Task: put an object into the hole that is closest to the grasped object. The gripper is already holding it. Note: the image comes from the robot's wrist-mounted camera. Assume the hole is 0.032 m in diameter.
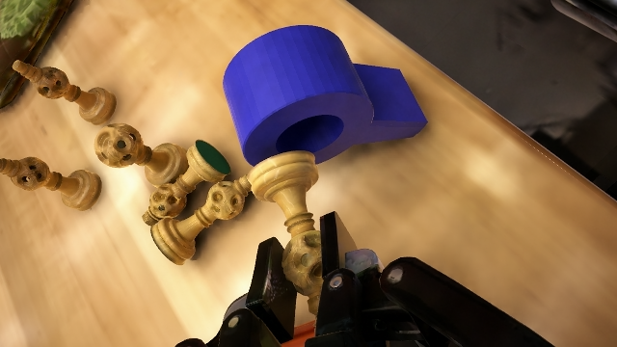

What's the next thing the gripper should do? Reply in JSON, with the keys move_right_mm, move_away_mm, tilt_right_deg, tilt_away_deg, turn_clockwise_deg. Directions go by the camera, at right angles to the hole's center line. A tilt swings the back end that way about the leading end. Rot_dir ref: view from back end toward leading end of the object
{"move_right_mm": 16.9, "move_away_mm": -2.1, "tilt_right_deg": 0, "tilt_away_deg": -4, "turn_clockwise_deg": 0}
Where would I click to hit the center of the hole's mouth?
(310, 136)
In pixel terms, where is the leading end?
(281, 168)
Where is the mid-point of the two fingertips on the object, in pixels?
(306, 242)
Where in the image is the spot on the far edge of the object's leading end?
(286, 179)
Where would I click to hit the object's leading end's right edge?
(314, 156)
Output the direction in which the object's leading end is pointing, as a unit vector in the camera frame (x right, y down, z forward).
[-0.32, -0.88, 0.35]
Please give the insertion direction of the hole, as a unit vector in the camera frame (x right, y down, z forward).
[-0.32, -0.86, 0.41]
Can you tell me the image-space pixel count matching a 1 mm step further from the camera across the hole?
1.1
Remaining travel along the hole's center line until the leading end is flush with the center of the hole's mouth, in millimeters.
8.8 mm
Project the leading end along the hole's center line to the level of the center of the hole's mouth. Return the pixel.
(275, 151)
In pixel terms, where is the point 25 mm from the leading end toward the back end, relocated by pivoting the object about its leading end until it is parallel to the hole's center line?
(298, 219)
